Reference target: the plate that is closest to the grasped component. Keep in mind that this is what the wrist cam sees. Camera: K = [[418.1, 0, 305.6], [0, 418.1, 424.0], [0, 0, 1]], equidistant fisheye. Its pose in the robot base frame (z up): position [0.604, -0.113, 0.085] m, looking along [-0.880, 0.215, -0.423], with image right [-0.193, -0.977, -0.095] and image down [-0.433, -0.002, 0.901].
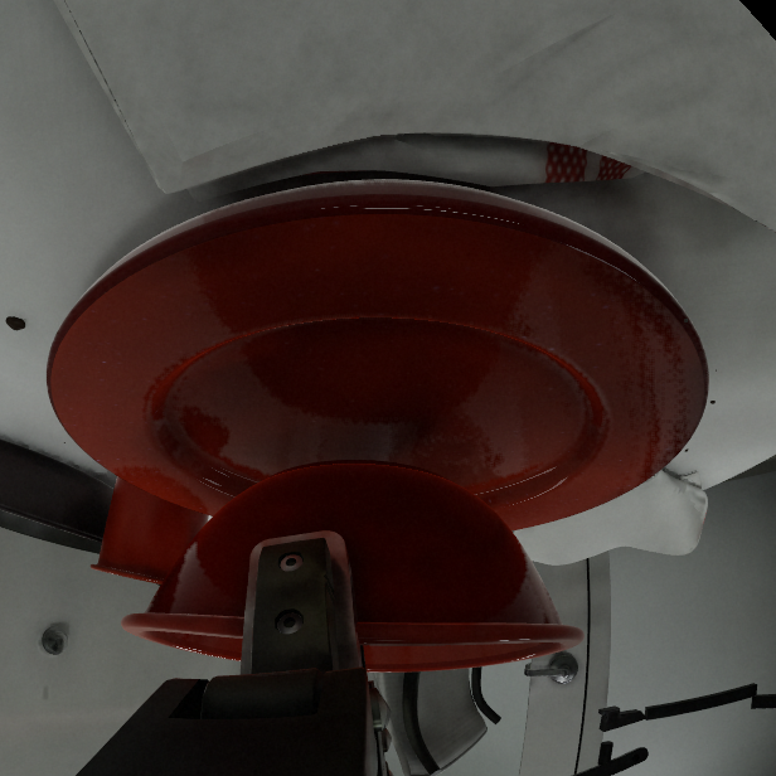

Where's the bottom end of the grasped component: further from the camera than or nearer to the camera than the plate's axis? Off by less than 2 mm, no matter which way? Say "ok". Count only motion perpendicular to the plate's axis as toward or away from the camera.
further
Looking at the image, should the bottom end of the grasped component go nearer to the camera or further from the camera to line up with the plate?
nearer
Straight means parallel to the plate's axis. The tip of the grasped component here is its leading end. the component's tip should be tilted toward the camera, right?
yes
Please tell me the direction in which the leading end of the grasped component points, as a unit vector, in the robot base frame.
[-0.19, 0.04, -0.98]
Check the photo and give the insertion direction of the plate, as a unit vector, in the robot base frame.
[0.00, 0.00, -1.00]
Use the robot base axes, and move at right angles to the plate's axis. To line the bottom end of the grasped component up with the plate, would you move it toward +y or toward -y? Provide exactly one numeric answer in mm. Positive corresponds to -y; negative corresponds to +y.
11.4
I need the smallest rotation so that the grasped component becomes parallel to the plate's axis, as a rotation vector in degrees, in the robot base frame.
[-2, -11, 0]
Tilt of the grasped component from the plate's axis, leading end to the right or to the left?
left
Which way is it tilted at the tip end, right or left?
left
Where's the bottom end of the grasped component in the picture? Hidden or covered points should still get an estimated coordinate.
(359, 518)
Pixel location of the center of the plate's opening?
(387, 477)
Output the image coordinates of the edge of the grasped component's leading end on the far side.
(360, 554)
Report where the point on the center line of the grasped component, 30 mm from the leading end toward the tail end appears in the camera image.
(356, 586)
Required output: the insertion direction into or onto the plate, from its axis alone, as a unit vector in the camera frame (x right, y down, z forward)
[0.10, -0.90, 0.42]
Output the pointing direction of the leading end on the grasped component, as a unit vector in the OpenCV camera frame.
[0.09, -0.80, 0.59]
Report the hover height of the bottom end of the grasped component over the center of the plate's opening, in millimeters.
14.5 mm
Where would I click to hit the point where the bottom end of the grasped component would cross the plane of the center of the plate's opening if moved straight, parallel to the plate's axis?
(361, 485)
